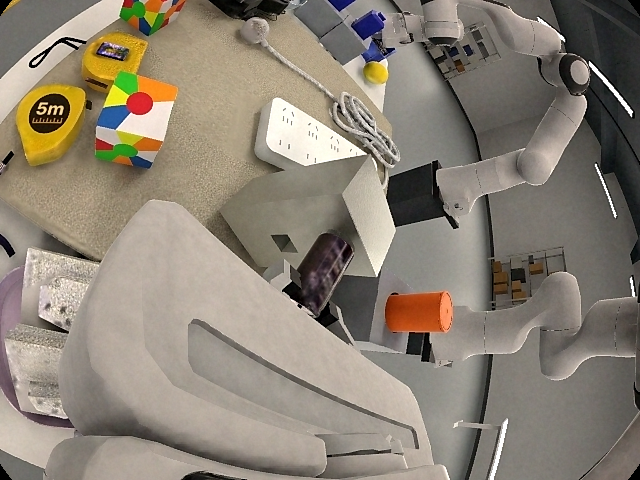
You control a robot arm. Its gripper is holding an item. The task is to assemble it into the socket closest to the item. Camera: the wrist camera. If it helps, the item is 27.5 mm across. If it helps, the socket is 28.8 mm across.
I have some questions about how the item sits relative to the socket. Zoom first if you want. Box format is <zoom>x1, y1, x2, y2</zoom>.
<zoom>280, 170, 420, 310</zoom>
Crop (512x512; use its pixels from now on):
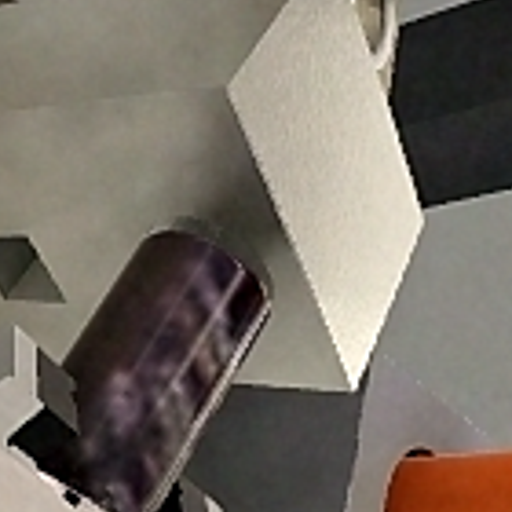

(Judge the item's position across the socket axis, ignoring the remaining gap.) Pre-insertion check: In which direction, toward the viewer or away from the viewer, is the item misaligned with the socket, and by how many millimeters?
Toward the viewer, 9.4 mm

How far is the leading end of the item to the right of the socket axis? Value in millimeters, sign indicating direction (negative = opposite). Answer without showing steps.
0.6

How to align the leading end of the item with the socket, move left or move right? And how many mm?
Left, 0.6 mm

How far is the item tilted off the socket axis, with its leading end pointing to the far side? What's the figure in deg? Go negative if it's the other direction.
-12
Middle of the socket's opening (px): [205, 272]
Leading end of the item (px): [207, 275]
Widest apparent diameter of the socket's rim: 146 px
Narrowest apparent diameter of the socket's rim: 90 px
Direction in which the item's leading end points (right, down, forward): [0.50, -0.76, 0.42]
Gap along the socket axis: 7.6 mm
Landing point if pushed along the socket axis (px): [223, 248]
